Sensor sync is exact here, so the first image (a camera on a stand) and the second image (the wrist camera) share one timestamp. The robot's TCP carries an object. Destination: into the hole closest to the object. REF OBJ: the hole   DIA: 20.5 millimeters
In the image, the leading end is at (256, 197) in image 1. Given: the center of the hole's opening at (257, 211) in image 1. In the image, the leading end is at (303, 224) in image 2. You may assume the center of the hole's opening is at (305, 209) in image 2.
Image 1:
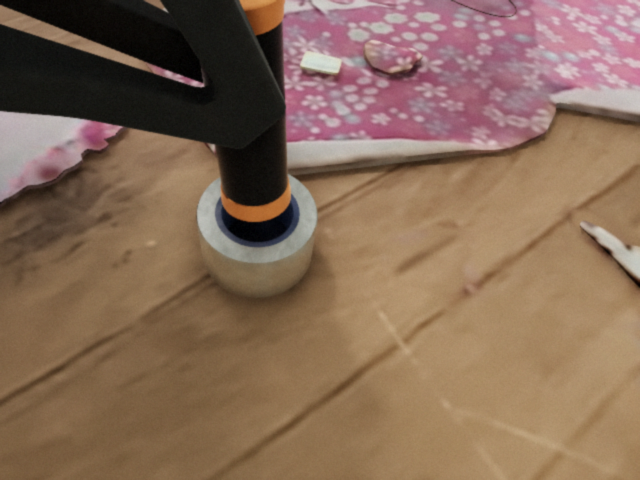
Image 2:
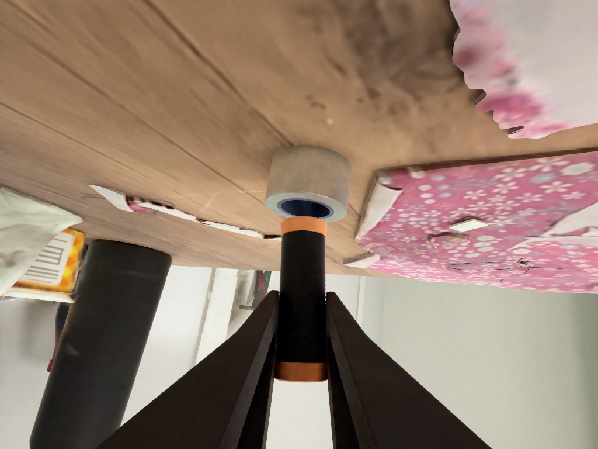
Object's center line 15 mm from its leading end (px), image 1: (252, 155)
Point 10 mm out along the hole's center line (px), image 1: (257, 190)
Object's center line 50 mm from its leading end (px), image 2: (301, 356)
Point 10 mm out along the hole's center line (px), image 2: (302, 232)
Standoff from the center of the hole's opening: 6.6 mm
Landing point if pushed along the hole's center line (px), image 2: (305, 209)
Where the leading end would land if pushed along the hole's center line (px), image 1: (256, 211)

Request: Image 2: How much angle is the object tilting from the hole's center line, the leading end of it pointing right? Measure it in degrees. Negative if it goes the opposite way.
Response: -7

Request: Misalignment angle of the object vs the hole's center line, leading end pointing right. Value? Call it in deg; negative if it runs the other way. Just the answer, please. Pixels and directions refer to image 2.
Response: -7

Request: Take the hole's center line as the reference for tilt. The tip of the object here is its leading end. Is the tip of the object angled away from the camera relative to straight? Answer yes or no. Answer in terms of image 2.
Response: yes

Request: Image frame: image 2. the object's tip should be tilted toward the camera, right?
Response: yes

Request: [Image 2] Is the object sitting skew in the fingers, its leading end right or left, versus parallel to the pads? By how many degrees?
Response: 0 deg
